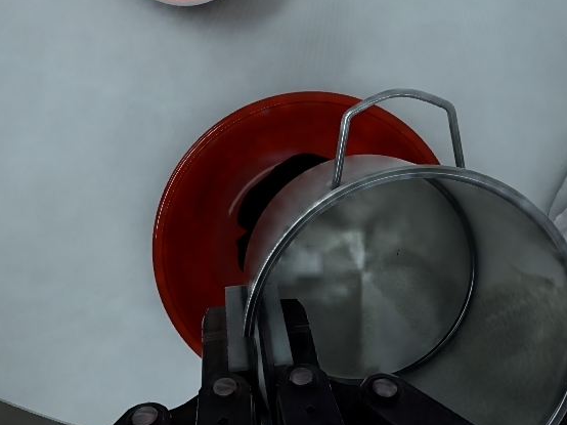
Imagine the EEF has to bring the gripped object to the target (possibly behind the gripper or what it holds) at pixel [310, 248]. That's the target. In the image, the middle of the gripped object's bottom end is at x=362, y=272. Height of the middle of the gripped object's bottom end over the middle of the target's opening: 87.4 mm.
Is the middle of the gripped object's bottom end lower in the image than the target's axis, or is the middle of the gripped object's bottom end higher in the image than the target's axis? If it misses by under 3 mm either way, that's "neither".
higher
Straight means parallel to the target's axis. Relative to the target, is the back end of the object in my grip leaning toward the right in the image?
No
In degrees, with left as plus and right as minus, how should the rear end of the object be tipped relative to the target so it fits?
-2°
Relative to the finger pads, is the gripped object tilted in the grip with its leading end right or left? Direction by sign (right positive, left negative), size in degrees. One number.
0
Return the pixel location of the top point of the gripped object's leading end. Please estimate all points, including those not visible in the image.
x=364, y=154
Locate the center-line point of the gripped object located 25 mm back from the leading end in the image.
x=379, y=293
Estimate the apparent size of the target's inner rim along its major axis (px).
294
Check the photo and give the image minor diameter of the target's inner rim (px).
280
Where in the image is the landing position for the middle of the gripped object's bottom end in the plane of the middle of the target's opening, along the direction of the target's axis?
x=318, y=222
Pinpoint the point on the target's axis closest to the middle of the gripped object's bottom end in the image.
x=352, y=308
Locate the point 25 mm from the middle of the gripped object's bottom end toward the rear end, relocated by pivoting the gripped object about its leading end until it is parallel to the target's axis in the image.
x=381, y=294
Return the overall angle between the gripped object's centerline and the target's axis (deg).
2
